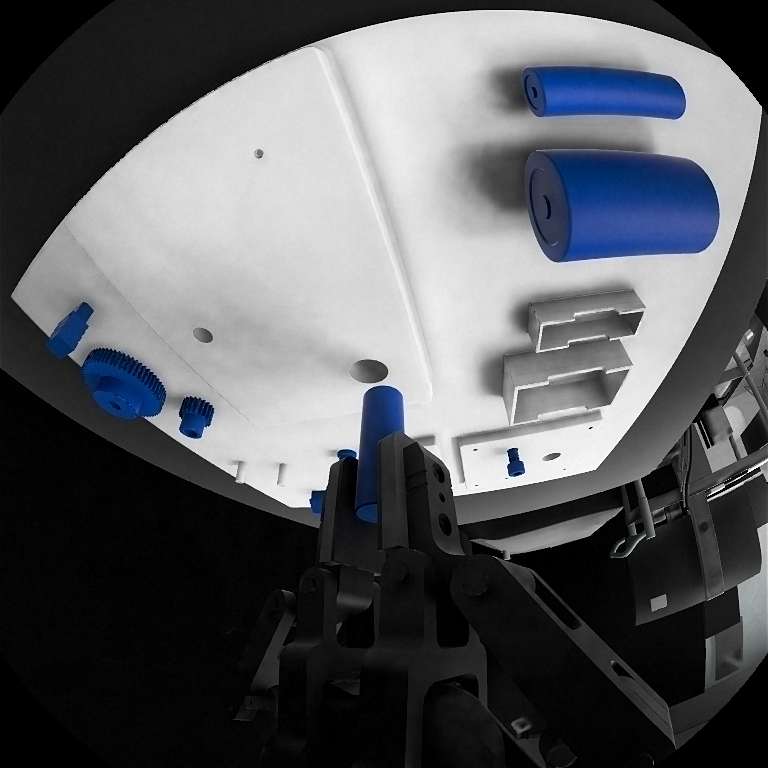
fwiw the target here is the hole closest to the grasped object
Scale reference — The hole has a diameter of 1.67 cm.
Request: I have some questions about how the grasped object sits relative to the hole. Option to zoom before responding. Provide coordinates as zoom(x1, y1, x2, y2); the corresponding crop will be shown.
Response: zoom(310, 330, 450, 470)
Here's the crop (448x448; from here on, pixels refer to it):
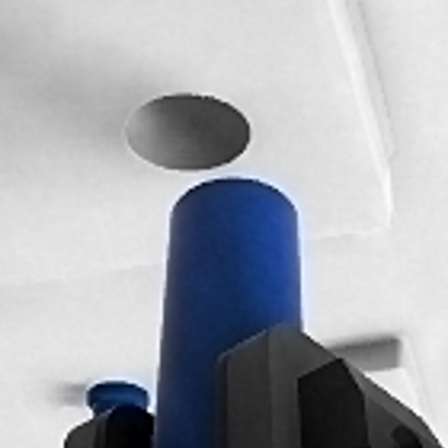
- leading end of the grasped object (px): [234, 221]
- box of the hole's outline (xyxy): [125, 94, 249, 171]
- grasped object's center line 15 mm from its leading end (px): [232, 314]
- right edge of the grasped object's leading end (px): [298, 222]
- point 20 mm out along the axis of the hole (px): [184, 262]
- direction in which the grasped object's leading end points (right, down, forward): [0.01, -0.68, 0.73]
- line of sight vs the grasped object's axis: 46°
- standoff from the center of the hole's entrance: 15.2 mm
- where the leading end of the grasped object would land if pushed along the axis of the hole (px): [233, 126]
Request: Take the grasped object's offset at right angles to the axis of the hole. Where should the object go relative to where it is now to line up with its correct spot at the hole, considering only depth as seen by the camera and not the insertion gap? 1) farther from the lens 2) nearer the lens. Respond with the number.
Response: 1
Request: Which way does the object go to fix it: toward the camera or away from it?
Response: Away from the camera, 2.1 mm.
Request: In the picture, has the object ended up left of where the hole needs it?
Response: No
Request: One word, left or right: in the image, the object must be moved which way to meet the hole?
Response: left
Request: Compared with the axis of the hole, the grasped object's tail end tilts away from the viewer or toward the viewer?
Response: toward
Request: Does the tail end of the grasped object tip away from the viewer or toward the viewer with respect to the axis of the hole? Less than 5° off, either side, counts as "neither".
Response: toward
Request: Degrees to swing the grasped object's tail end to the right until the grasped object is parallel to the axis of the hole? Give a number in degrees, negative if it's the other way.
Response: 2
